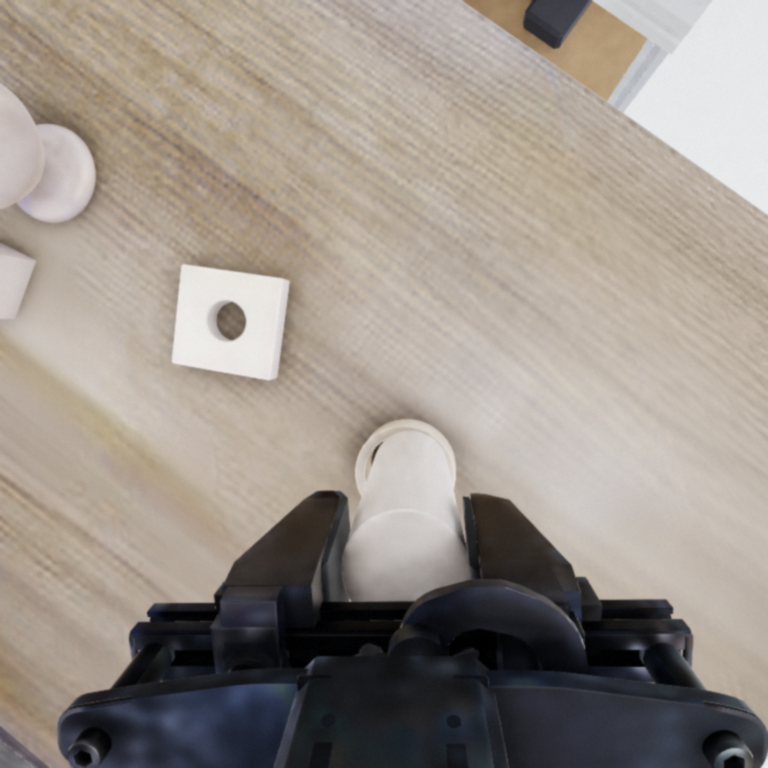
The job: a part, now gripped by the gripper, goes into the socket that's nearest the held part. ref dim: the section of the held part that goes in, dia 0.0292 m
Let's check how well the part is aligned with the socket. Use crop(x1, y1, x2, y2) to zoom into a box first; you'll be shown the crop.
crop(260, 370, 530, 640)
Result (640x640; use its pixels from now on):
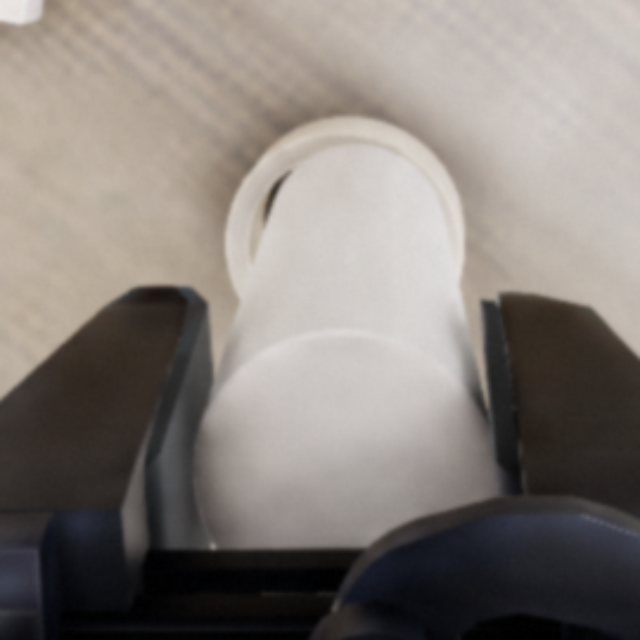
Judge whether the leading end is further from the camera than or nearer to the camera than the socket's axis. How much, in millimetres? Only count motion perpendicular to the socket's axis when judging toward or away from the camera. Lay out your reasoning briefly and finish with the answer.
Leading end at (356, 229), socket at (342, 249)
Gap along the axis ≈ 3.4 mm
Pushed straight in, it lands at (358, 224)
Its miss has a component of 29.5 px nearer to the camera
Scale that way ≈ 5.69 px/mm
Offset = 29.5 / 5.69 = 5.2 mm
Answer: Nearer, 5.2 mm
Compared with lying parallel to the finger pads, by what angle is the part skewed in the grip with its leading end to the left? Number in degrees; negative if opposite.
0
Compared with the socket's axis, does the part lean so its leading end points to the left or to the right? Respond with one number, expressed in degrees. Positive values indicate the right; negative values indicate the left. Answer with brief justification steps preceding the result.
Leading end at (356, 229)
50 mm back along its center line: (349, 334)
If it were straight, that would be at (321, 332)
The difference has a component of 27.9 px to the right
At about 7.93 px/mm, that's 27.9 / 7.93 = 3.5 mm
Its rear end leans asin(3.5 / 50) = 4° that way, so its leading end points to the left
Answer: -4
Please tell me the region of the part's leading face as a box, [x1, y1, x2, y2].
[269, 143, 444, 314]
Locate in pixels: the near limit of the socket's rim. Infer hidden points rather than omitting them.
(373, 160)
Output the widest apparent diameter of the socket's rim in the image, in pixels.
194 px
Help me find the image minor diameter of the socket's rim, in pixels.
184 px
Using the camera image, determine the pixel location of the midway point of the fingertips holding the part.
(349, 388)
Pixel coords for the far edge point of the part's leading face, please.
(328, 309)
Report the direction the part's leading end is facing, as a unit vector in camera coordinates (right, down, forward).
[0.07, -0.11, 0.99]
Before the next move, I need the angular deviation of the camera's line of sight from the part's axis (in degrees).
15°
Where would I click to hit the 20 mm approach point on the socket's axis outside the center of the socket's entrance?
(329, 285)
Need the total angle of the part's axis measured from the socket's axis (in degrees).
4°
